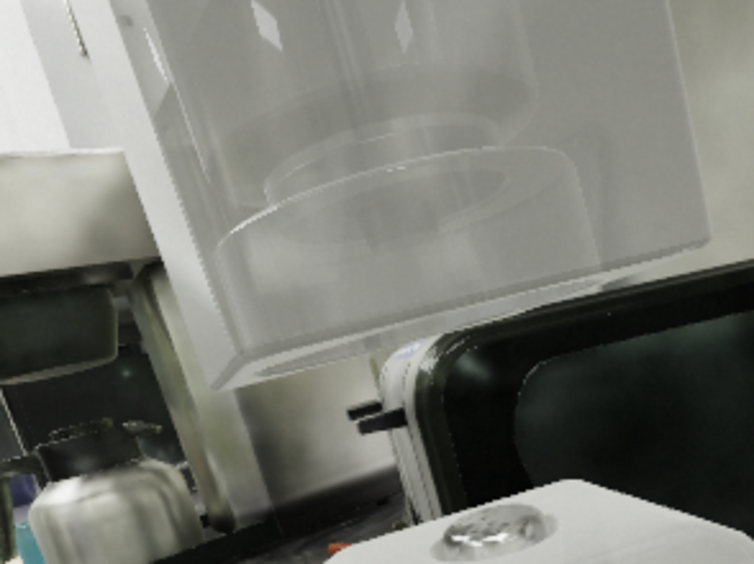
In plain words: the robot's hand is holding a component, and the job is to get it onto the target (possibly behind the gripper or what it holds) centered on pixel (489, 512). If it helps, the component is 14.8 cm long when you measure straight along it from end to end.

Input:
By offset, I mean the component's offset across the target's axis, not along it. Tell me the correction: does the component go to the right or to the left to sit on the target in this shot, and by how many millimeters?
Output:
To the right, 1.6 millimeters
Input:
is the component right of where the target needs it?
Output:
no
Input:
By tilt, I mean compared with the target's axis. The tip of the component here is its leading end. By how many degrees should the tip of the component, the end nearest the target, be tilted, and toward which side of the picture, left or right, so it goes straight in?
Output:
2° to the left
